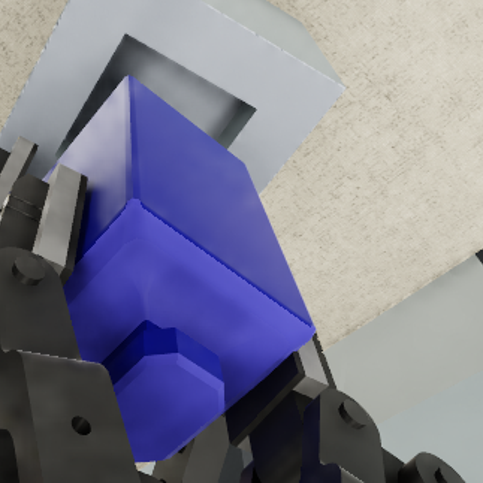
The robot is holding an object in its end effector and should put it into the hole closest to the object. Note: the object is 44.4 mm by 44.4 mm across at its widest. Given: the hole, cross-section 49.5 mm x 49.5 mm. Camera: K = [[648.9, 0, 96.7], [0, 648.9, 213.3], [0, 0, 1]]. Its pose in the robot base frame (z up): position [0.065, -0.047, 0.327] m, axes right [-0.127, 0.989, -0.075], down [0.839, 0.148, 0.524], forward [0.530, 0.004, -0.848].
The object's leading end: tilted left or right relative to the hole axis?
Left

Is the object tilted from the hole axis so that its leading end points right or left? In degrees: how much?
2 deg left

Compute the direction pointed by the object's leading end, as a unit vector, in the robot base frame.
[0.08, -0.03, -1.00]

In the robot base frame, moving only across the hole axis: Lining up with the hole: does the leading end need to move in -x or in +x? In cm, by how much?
0.05 cm -x

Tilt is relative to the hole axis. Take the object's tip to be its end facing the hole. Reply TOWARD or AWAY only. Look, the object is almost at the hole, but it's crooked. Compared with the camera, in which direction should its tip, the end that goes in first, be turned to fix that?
TOWARD

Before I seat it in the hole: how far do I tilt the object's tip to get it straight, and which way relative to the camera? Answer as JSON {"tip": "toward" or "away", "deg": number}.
{"tip": "toward", "deg": 4}

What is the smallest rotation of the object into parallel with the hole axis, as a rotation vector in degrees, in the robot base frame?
[2, 4, 0]

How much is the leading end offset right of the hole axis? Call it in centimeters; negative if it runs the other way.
-0.35

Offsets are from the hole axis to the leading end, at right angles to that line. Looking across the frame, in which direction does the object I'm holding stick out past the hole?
To the left.

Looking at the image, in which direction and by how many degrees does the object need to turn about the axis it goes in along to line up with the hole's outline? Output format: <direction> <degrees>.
counterclockwise 9

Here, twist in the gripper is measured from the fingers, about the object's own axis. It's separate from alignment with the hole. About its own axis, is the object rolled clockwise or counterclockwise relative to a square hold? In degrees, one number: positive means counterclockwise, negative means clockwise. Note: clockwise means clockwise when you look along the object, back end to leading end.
-10
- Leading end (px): x=140, y=176
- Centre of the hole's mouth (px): x=152, y=133
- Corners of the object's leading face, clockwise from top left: x=128, y=71, x=248, y=165, x=150, y=266, x=35, y=187
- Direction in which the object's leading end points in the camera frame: [0.03, -0.46, 0.89]
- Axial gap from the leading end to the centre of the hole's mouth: 3.06 cm
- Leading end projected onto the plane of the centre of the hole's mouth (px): x=141, y=133
